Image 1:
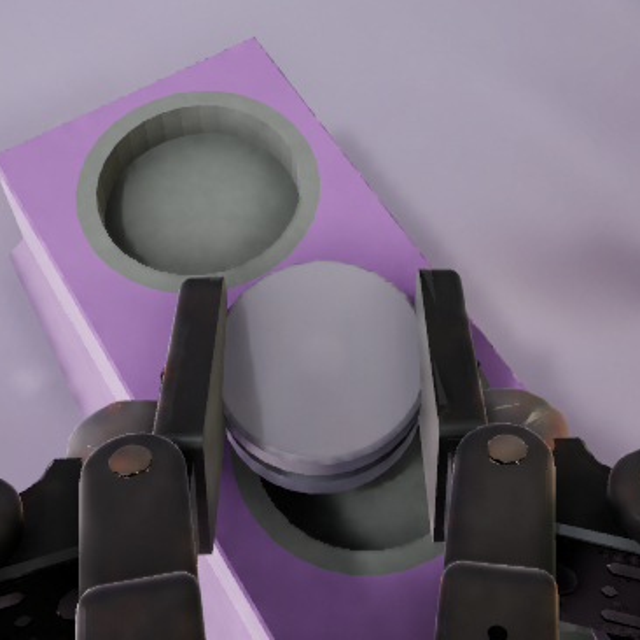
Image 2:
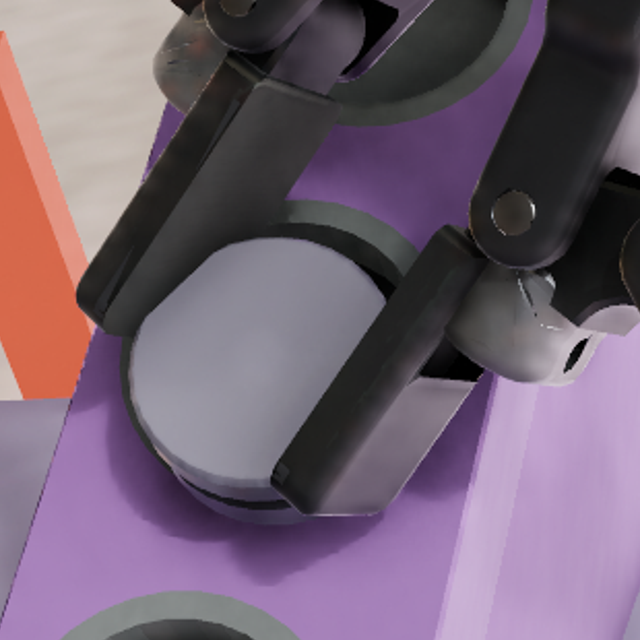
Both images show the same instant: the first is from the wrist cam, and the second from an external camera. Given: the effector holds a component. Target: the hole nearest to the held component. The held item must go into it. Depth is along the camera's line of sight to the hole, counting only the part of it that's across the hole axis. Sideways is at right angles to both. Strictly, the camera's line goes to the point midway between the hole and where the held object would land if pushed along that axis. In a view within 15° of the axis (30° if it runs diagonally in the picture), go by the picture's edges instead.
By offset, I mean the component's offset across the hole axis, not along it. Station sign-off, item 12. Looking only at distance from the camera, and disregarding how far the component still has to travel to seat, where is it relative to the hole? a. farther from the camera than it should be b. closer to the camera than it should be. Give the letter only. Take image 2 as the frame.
b
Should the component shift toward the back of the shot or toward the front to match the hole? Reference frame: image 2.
Toward the back
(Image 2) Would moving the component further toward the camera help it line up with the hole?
No
